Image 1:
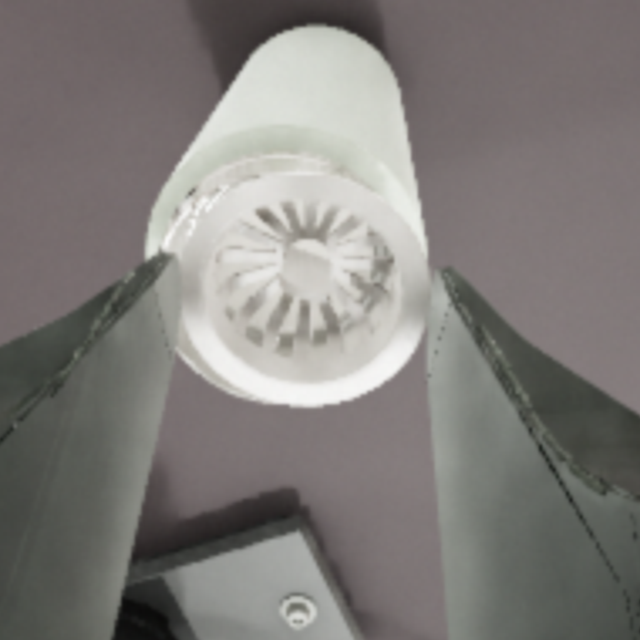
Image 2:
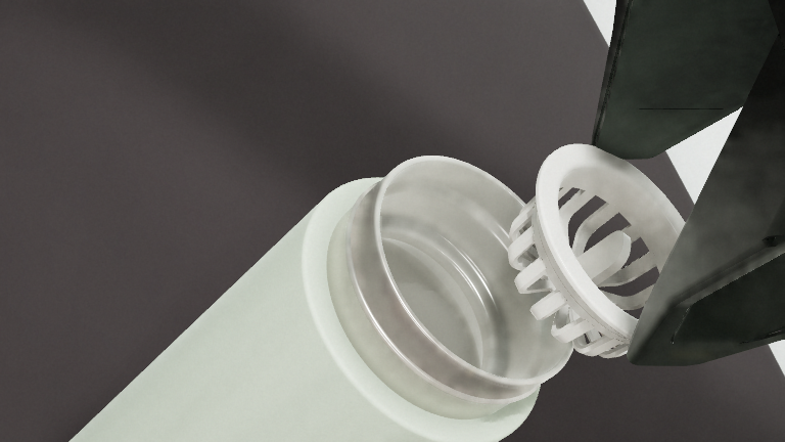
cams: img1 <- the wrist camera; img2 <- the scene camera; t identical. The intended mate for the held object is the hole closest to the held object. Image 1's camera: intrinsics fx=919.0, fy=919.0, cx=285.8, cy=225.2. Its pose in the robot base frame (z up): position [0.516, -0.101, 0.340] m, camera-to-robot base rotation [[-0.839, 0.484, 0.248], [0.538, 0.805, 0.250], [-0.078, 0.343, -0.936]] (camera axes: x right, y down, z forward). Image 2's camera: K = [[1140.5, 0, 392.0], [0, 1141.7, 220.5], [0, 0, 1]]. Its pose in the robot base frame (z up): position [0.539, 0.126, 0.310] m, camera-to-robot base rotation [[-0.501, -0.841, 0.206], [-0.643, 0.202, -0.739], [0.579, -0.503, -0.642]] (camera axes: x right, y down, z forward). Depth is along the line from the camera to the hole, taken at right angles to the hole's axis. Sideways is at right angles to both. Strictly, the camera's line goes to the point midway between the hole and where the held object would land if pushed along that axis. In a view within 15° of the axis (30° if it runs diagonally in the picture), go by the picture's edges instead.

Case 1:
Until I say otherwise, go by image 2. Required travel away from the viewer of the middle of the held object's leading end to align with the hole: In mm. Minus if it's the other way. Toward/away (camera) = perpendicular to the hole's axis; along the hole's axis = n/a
-5.0

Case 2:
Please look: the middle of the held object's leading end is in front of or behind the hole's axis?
Behind

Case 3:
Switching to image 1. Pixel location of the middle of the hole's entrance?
(278, 294)

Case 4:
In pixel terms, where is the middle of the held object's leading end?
(308, 256)

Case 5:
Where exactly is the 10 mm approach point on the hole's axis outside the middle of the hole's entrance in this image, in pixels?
(273, 316)

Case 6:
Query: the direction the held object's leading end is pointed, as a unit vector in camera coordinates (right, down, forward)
[0.08, -0.35, 0.93]

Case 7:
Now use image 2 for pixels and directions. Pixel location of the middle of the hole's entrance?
(482, 264)

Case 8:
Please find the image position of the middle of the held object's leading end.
(565, 286)

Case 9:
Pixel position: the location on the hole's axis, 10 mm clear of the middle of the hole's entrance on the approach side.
(515, 238)

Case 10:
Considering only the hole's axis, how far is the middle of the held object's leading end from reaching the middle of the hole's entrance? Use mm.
9.3 mm

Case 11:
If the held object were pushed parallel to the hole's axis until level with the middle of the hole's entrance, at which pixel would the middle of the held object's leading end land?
(533, 308)

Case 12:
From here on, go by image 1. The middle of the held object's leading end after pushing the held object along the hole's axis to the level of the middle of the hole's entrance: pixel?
(311, 238)
